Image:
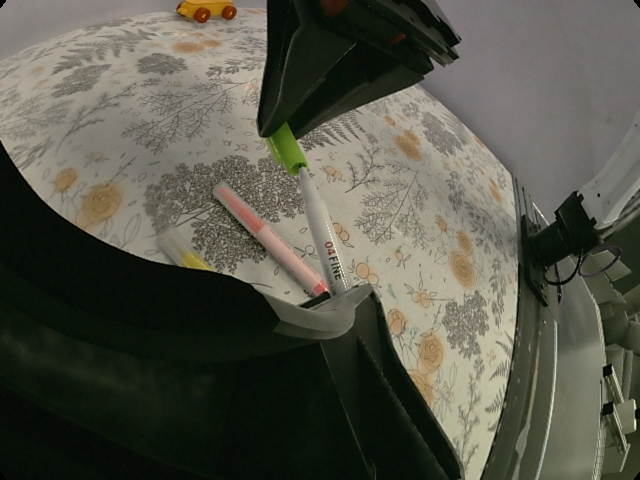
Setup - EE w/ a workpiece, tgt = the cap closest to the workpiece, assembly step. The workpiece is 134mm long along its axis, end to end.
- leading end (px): [300, 163]
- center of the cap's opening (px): [298, 168]
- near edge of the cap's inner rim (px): [295, 164]
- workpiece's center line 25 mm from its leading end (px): [314, 207]
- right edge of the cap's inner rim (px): [305, 164]
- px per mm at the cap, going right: 2.0
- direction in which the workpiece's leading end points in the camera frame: [-0.29, -0.91, 0.28]
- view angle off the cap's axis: 55°
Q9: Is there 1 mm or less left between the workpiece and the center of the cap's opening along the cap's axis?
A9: yes
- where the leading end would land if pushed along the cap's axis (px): [299, 162]
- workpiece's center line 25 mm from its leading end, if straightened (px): [321, 204]
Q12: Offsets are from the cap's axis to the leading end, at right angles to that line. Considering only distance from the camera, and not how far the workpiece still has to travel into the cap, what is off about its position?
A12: It is too close to the camera
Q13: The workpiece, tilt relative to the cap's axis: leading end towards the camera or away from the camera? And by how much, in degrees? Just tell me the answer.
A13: 2° towards
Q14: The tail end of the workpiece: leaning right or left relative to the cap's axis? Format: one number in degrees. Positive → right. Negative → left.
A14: -7
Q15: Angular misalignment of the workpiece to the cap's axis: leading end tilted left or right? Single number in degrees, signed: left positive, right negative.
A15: -7
